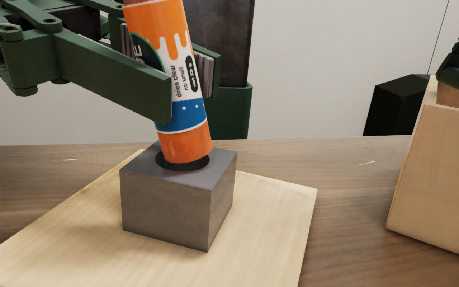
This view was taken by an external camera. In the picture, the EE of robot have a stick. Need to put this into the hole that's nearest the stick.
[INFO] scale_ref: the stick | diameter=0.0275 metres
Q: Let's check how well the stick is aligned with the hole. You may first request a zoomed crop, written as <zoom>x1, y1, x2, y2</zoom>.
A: <zoom>50, 0, 320, 270</zoom>
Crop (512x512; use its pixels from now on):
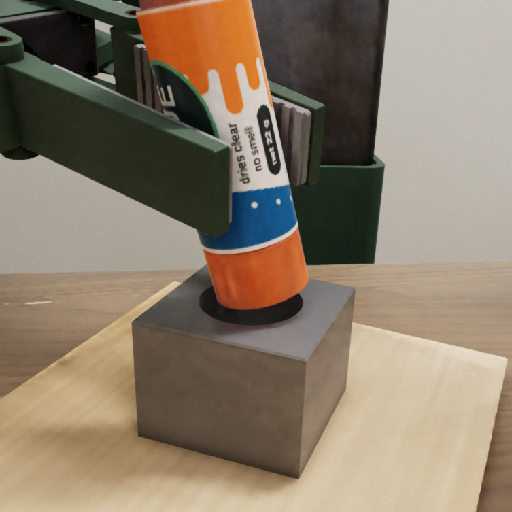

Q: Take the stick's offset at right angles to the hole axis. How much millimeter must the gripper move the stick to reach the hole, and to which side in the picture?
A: 3 mm to the left

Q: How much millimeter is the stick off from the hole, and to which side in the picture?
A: 3 mm to the right

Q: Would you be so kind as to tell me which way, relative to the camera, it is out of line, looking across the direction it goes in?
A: Toward the camera

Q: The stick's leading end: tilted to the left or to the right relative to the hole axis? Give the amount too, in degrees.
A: right, 14°

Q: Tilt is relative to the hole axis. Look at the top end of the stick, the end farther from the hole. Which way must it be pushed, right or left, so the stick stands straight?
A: Right

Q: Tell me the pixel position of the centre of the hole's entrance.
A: x=251, y=300

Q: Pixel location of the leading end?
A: x=263, y=287

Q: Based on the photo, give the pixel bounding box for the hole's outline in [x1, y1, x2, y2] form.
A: [198, 278, 302, 325]

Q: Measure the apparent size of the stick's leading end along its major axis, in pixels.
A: 94 px

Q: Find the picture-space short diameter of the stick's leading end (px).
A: 38 px

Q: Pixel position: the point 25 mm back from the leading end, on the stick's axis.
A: x=243, y=206

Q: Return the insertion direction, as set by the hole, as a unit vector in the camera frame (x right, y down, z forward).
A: [-0.08, 0.91, 0.40]

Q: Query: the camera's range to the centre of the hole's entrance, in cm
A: 19.6 cm

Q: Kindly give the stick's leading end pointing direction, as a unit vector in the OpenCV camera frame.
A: [0.17, 0.90, 0.41]

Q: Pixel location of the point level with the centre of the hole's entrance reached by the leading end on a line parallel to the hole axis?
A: x=262, y=304
